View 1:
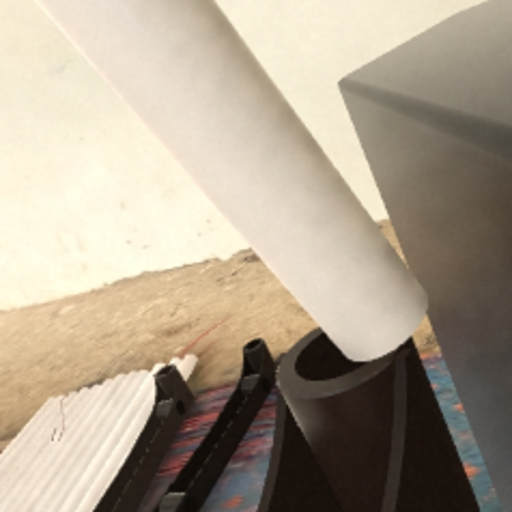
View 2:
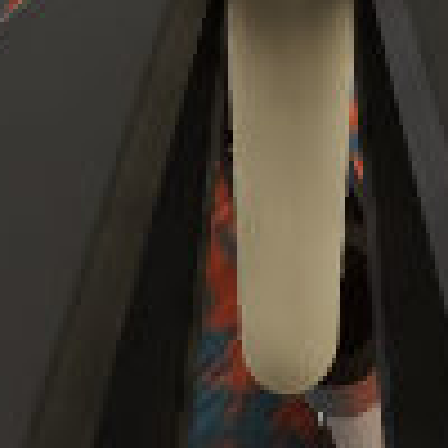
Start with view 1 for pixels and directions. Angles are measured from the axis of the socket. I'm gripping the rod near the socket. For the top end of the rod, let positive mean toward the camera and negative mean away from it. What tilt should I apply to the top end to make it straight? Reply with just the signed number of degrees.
-2.4
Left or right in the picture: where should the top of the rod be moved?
Right
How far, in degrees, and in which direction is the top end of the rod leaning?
13.2° to the left
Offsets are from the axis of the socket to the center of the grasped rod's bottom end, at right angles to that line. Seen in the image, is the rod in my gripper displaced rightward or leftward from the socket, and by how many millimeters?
Rightward, 6.8 mm
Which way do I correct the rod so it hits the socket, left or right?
left
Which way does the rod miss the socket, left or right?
right
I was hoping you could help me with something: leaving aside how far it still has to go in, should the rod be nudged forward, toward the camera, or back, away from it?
back
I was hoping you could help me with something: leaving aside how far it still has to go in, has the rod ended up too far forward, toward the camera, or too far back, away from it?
forward
